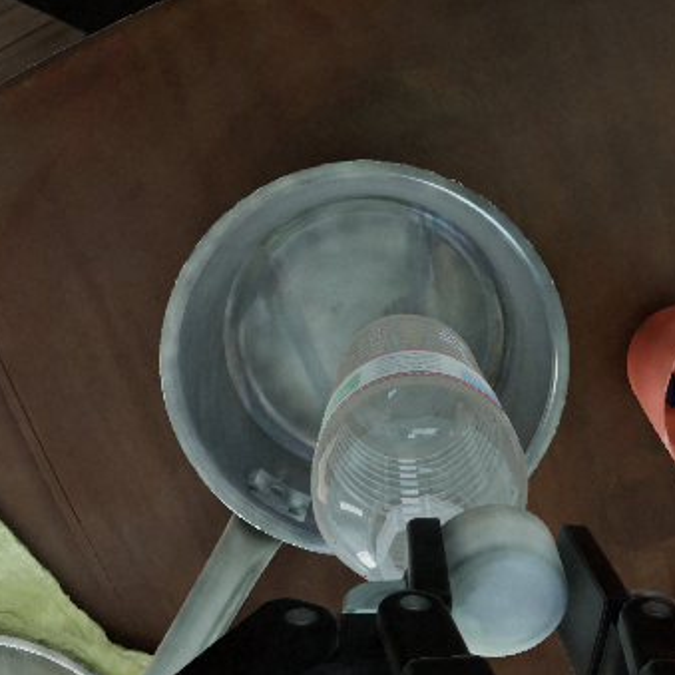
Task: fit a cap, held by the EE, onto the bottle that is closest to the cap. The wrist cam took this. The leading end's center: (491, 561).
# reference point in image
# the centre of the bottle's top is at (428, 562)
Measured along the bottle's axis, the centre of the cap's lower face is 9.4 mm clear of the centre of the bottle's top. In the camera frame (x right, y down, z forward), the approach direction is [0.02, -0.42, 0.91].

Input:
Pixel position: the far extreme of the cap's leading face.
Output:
(499, 613)
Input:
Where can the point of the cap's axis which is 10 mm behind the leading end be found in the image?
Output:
(496, 586)
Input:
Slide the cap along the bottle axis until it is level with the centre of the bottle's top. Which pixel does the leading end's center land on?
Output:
(486, 543)
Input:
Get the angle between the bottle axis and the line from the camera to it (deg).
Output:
27
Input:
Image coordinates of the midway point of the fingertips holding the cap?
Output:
(490, 559)
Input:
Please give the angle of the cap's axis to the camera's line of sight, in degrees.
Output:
34
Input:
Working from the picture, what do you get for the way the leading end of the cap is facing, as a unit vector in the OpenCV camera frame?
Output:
[0.00, -0.52, 0.85]
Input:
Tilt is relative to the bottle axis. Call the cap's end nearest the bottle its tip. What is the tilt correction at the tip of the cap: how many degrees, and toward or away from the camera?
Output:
7° away from the camera
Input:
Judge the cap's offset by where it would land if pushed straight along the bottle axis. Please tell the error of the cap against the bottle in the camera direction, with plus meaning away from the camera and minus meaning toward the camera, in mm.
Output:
-2 mm
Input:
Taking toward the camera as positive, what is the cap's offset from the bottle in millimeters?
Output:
2 mm
